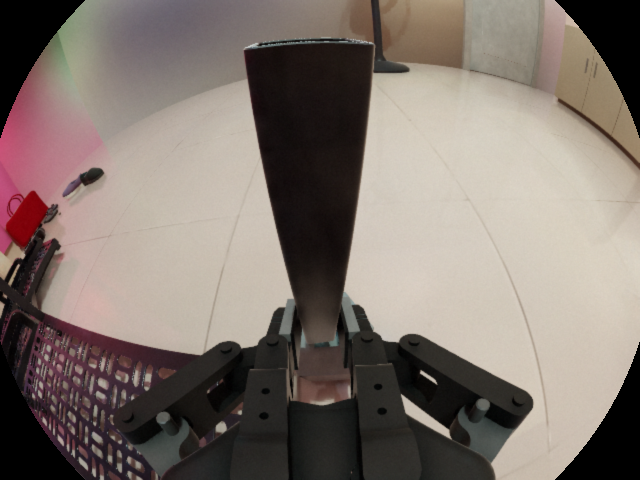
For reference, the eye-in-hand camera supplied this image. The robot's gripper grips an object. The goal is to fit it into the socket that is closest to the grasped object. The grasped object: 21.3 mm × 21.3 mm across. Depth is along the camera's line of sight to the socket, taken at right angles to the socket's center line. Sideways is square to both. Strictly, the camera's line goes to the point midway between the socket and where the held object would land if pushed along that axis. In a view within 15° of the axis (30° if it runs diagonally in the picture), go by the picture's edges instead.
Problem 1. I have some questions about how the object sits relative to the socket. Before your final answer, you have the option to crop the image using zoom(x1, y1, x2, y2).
zoom(270, 270, 380, 380)
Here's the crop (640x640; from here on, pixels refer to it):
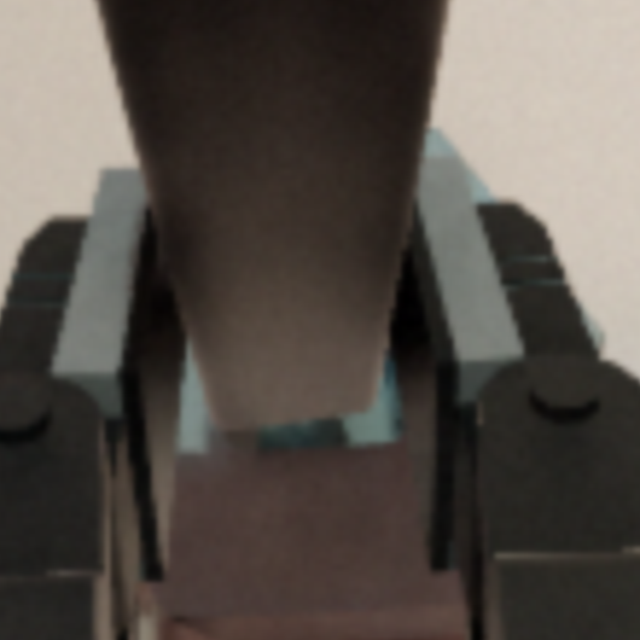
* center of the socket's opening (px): (311, 362)
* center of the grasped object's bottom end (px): (284, 344)
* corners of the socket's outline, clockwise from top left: (222, 286), (395, 273), (407, 440), (224, 452)
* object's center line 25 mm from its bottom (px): (281, 283)
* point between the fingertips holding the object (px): (284, 280)
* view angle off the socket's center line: 18 degrees
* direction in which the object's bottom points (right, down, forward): [0.01, 0.62, 0.78]
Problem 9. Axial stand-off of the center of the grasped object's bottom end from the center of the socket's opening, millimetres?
Hard to tell from this far: roughly 4 to 25 mm. A closer look would help.
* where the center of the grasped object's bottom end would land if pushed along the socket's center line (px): (304, 390)
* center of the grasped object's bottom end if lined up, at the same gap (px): (292, 314)
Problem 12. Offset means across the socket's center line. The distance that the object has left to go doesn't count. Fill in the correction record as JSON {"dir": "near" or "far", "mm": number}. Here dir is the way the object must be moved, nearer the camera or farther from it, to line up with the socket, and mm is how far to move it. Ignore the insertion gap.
{"dir": "far", "mm": 3.5}
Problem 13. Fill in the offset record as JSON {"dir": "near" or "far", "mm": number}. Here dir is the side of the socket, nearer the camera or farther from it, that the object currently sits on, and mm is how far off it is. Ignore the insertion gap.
{"dir": "near", "mm": 3.5}
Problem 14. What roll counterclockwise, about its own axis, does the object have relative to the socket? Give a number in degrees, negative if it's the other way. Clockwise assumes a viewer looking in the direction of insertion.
6
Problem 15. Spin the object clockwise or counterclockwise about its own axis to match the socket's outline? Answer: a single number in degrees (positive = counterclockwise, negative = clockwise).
-6
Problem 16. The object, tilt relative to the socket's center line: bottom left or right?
left
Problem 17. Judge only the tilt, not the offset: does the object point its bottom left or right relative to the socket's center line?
left
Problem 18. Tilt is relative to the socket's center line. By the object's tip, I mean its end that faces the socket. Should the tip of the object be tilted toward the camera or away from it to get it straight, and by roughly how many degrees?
Toward the camera, 4°
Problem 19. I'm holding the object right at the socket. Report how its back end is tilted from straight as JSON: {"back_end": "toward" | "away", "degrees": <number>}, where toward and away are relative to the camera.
{"back_end": "toward", "degrees": 4}
